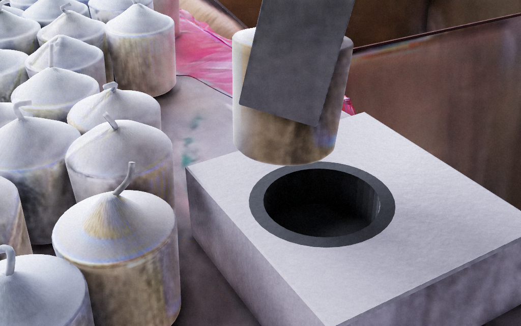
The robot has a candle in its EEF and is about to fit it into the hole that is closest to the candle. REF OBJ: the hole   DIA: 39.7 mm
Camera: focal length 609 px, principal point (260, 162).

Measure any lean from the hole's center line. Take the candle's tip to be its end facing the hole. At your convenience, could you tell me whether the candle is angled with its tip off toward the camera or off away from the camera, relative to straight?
Toward

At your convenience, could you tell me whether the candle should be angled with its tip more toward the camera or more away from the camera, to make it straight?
Away

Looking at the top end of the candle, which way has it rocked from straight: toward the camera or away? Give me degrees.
Away from the camera, 9°

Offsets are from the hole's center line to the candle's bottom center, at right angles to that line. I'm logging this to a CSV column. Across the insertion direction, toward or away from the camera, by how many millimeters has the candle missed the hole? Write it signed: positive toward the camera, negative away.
-6.6

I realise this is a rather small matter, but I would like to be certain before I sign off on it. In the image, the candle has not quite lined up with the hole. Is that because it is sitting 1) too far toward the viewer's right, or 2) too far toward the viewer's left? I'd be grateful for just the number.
2

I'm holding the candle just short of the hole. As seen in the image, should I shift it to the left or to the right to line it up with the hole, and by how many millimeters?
To the right, 13.4 mm

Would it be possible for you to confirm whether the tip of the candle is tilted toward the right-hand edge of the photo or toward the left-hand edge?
It is tilted toward the left-hand edge.

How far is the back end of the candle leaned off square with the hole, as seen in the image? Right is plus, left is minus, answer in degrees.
3°
